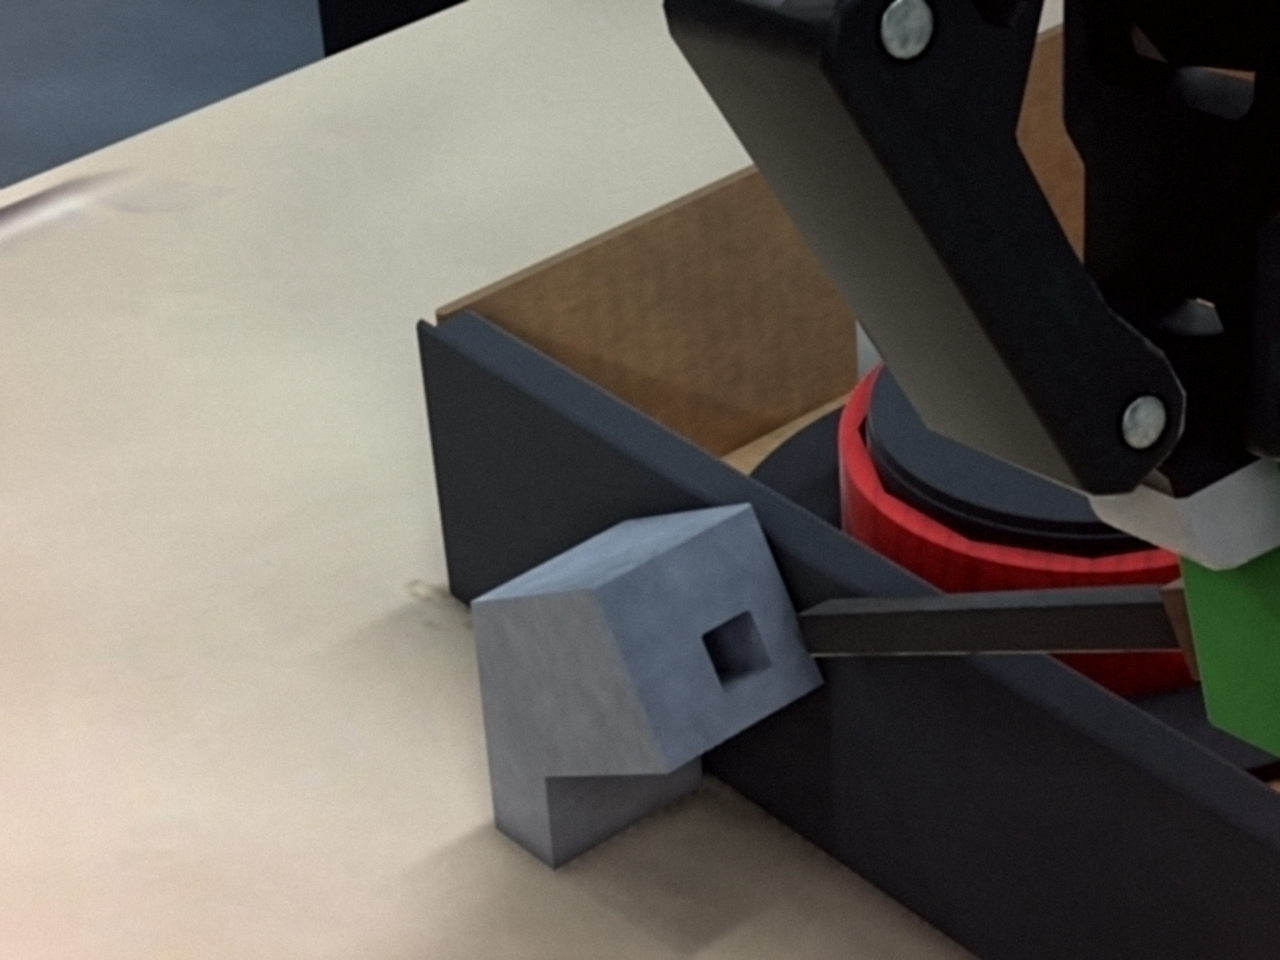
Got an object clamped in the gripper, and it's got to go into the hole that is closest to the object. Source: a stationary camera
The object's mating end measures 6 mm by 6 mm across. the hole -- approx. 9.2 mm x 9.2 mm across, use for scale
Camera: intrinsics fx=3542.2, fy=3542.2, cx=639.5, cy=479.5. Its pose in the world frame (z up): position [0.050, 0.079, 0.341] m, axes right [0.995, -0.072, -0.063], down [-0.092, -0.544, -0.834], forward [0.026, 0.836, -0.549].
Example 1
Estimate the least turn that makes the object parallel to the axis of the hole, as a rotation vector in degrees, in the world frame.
[-1, 4, 7]
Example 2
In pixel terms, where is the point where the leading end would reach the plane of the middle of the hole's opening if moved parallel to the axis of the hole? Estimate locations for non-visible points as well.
(741, 633)
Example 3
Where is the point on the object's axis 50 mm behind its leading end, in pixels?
(973, 622)
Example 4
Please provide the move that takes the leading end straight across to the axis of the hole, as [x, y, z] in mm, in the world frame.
[-0.9, -1.9, -1.7]
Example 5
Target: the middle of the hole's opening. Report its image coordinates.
(737, 651)
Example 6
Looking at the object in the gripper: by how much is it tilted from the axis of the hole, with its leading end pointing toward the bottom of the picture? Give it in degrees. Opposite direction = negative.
-1
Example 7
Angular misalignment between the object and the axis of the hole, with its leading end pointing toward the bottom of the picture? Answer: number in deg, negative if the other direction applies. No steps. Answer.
-1
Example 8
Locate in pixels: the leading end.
(801, 628)
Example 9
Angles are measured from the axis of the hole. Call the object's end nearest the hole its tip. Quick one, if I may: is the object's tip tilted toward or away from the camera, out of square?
Away
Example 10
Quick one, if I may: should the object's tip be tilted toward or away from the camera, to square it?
Toward
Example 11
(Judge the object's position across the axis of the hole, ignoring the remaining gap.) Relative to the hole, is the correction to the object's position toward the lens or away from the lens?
Toward the lens
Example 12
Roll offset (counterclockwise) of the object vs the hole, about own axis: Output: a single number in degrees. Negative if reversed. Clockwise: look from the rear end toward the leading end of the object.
-2
